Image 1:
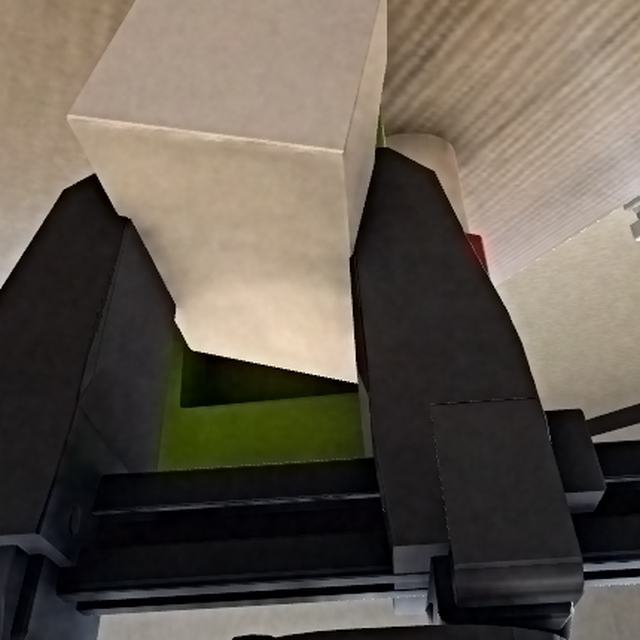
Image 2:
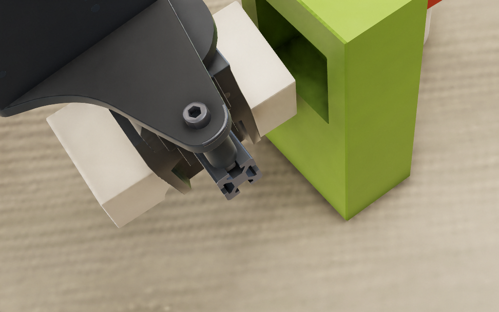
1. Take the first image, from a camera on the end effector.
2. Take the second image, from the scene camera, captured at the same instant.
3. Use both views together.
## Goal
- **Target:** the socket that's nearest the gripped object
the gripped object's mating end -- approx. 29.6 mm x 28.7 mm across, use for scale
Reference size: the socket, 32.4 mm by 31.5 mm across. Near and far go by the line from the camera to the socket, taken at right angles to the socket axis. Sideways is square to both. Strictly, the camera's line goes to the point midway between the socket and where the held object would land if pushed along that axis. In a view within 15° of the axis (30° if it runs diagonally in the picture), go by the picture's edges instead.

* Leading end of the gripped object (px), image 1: (294, 289)
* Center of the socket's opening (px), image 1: (270, 307)
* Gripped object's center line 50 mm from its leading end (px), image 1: (255, 108)
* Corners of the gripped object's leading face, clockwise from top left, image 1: (239, 208), (387, 231), (362, 387), (190, 352)
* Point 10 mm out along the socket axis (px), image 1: (258, 288)
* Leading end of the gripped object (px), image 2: (269, 58)
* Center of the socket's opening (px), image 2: (292, 58)
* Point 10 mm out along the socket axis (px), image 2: (264, 76)
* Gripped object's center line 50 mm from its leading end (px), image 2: (122, 150)
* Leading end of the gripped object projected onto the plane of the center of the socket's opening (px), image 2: (281, 50)
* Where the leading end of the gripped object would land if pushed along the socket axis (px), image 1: (298, 297)

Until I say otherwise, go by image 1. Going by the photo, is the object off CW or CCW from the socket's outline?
It's off 15° CW.

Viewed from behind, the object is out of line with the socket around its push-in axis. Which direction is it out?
Clockwise

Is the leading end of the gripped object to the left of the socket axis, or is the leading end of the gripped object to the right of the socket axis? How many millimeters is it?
Right, 5.2 mm

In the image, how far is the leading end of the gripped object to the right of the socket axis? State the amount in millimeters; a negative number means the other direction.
5.2

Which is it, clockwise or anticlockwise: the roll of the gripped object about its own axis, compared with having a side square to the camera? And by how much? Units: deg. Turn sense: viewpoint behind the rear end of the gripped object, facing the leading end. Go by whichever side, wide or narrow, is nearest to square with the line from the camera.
Clockwise, 25°

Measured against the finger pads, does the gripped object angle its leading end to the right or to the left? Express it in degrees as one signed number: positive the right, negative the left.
0

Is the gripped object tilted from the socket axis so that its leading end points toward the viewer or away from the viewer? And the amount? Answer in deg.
Toward, 3°

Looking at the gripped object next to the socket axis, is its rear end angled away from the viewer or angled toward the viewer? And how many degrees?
Away, 3°

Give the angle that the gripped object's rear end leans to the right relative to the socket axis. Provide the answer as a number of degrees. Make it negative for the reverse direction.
7

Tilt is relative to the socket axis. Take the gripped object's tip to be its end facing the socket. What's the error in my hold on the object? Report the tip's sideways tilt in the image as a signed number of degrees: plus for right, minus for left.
-7°

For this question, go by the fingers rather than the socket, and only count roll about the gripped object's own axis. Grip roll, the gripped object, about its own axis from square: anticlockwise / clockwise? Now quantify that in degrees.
Clockwise, 15°

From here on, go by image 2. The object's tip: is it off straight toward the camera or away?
Toward, by 8°.

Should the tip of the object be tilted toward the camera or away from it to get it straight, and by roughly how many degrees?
Away from the camera, 8°

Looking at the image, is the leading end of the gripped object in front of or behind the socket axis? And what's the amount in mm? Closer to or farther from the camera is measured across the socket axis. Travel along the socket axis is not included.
Behind, 4.0 mm
